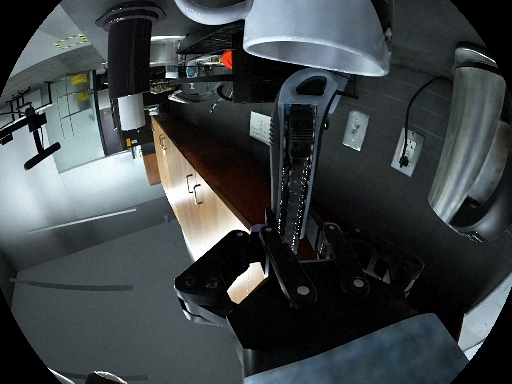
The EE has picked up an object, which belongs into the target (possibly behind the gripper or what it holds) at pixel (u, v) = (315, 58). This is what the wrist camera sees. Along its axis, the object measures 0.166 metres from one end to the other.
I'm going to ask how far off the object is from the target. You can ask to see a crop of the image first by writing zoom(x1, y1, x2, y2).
zoom(220, 0, 460, 240)
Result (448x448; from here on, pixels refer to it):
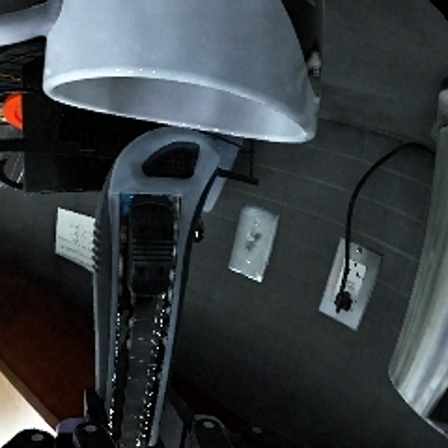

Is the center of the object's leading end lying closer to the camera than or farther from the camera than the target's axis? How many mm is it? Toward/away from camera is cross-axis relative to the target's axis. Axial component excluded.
Hard to tell from this view: somewhere between 7.0 mm farther and 24.0 mm farther. A closer look or another angle would help.

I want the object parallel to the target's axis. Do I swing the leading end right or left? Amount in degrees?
5 degrees right

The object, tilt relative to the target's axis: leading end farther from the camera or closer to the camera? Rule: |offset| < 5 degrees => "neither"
neither

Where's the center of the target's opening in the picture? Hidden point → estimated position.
(178, 109)

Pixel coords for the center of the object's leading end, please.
(176, 127)

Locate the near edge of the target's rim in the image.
(181, 81)

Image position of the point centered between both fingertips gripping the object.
(127, 404)

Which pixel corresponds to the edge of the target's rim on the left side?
(58, 98)

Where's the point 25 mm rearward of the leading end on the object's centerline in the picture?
(173, 193)

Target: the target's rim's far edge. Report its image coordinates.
(177, 123)
